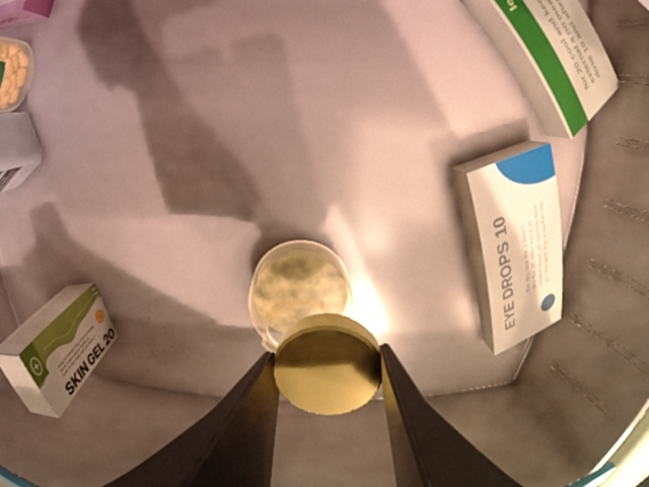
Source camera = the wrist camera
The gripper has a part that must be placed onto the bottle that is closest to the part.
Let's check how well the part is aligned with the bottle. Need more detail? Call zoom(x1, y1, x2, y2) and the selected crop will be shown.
zoom(230, 250, 420, 440)
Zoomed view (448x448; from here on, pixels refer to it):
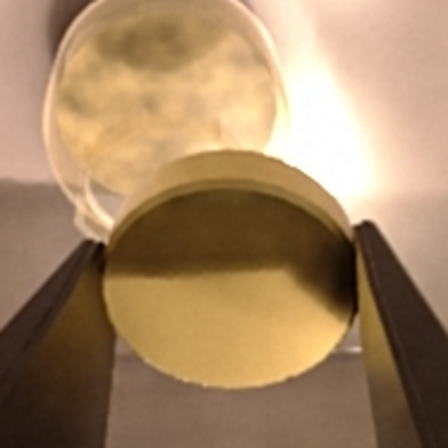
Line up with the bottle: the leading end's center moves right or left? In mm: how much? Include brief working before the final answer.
Leading end at (232, 258), bottle at (168, 206)
Gap along the axis ≈ 12.0 mm
Pushed straight on, it lands at (226, 211)
Its miss has a component of 57.7 px right
Scale that way ≈ 6.19 px/mm
Offset = 57.7 / 6.19 = 9.3 mm
Answer: Left, 9.3 mm
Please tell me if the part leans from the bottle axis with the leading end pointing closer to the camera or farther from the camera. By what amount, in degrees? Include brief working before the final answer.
If it were straight, the part would be seen about 41° from end-on
It's seen about 33° from end-on
Its back end leans 41 - 33 = 8° closer to the camera, so its leading end points farther from the camera
Answer: Farther, 8°
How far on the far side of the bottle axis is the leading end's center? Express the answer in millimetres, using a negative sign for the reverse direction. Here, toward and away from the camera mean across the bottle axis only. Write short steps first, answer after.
Leading end at (232, 258), bottle at (168, 206)
Gap along the axis ≈ 12.0 mm
Pushed straight on, it lands at (226, 211)
Its miss has a component of 8.5 px farther from the camera
Scale that way ≈ 4.87 px/mm
Offset = 8.5 / 4.87 = 1.7 mm
Answer: 1.7
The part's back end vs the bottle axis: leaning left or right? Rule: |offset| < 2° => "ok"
Left
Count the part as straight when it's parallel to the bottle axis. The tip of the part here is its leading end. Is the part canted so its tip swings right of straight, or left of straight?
Right
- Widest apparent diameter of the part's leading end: 246 px
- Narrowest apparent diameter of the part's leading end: 201 px
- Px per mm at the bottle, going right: 6.2
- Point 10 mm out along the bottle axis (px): (168, 245)
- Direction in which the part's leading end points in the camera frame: [0.05, -0.21, 0.98]
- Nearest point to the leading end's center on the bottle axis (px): (168, 254)
